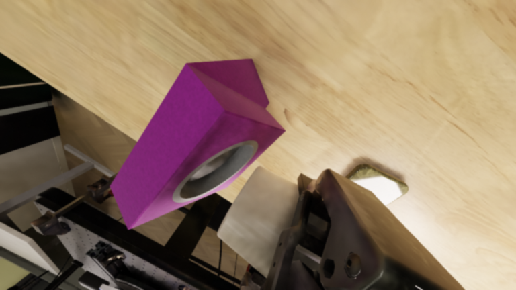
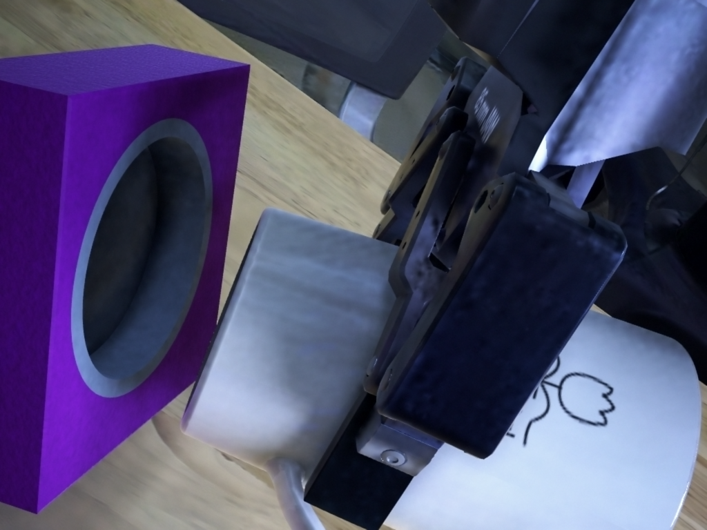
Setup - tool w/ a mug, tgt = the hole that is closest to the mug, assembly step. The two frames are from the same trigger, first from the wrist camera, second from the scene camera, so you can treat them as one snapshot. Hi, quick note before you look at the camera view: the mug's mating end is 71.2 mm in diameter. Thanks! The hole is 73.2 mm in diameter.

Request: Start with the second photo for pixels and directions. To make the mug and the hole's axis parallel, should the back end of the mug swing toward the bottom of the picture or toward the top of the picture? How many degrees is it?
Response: 6 degrees up
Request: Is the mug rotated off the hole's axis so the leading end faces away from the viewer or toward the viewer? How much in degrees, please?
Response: 21 degrees toward
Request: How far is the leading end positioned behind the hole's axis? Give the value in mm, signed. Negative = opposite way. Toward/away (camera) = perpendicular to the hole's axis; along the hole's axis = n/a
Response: -2.0
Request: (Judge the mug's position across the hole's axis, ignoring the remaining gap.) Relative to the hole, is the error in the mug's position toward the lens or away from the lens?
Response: Toward the lens
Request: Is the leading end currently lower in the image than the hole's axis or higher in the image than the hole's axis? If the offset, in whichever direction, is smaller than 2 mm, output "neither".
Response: Lower
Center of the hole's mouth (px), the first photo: (221, 172)
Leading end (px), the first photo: (239, 197)
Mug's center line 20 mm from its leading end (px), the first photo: (258, 209)
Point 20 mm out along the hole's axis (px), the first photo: (234, 190)
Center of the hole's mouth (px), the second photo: (150, 259)
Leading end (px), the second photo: (221, 316)
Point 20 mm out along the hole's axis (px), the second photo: (212, 275)
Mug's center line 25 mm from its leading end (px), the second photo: (303, 347)
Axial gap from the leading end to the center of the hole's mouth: 26.7 mm
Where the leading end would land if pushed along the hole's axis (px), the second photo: (137, 293)
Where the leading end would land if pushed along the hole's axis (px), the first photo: (223, 174)
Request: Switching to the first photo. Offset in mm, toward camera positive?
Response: -10.8 mm
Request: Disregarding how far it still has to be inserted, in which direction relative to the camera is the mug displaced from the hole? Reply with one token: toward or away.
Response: away
